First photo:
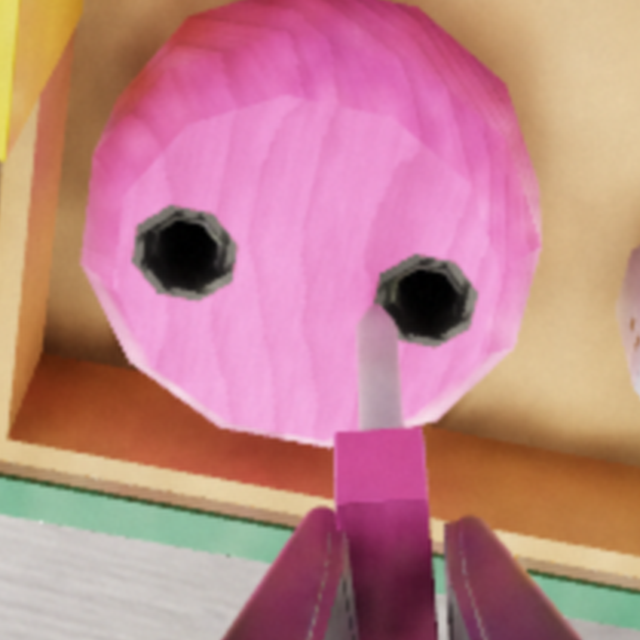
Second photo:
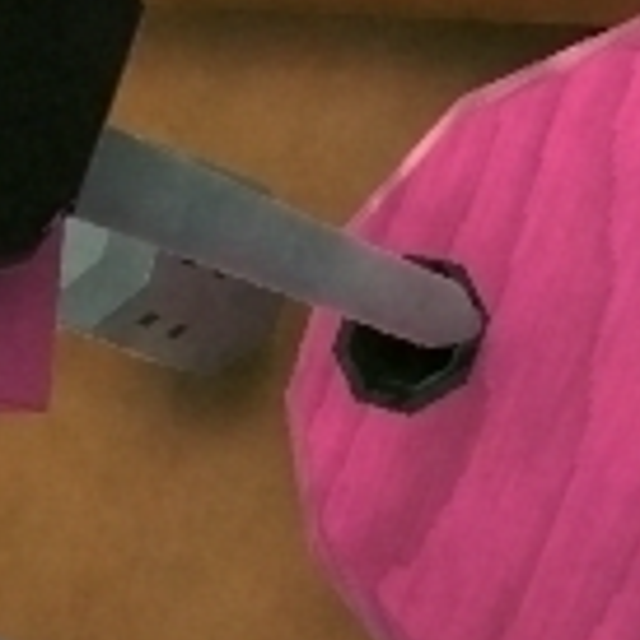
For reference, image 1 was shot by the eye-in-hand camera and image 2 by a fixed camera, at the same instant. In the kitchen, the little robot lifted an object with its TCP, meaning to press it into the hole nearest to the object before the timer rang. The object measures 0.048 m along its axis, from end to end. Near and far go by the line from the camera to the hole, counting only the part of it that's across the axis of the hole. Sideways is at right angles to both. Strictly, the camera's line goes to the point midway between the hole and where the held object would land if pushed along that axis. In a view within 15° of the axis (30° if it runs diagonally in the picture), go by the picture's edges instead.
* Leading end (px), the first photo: x=375, y=310
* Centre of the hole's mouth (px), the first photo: x=425, y=301
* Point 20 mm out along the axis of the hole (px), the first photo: x=418, y=408
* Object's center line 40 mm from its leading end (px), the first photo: x=388, y=554
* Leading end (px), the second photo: x=470, y=326
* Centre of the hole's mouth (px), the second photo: x=407, y=334
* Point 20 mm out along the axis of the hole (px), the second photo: x=242, y=264
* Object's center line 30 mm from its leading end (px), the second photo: x=148, y=195
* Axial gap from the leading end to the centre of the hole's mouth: 0.17 cm
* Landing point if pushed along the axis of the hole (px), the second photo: x=480, y=332
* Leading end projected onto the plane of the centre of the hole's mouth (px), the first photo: x=376, y=302
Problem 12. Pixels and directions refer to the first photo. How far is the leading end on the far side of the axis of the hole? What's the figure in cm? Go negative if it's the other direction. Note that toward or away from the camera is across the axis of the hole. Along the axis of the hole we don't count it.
0.06
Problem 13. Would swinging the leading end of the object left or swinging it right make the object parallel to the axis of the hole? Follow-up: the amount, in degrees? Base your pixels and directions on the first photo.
Right, 4.7°
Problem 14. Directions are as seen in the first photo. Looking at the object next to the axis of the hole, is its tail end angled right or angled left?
Right
